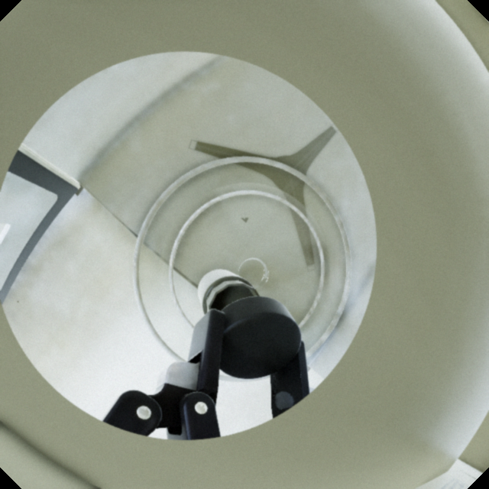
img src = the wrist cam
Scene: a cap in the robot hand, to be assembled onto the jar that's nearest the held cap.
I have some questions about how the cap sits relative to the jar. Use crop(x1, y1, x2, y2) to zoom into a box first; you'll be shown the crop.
crop(150, 260, 310, 420)
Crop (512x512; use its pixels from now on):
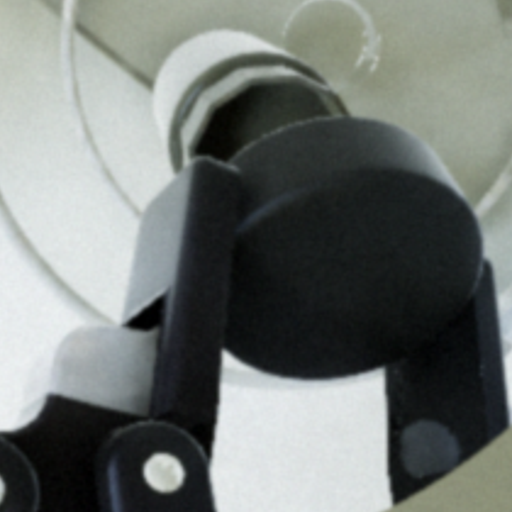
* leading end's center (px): (323, 223)
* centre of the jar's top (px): (277, 162)
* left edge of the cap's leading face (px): (191, 229)
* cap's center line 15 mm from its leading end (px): (346, 284)
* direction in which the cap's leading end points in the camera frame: [-0.20, -0.30, 0.93]
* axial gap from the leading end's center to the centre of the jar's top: 33.0 mm
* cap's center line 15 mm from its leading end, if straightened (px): (353, 257)
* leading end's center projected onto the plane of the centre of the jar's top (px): (277, 168)
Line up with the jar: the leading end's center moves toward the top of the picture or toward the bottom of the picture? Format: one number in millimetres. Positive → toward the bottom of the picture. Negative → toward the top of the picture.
-1.4
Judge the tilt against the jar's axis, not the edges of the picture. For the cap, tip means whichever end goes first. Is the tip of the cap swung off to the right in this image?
Yes.
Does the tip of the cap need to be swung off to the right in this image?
No.
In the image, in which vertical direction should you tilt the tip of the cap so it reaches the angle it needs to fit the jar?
Down
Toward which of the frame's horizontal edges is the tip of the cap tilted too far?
Toward the top edge
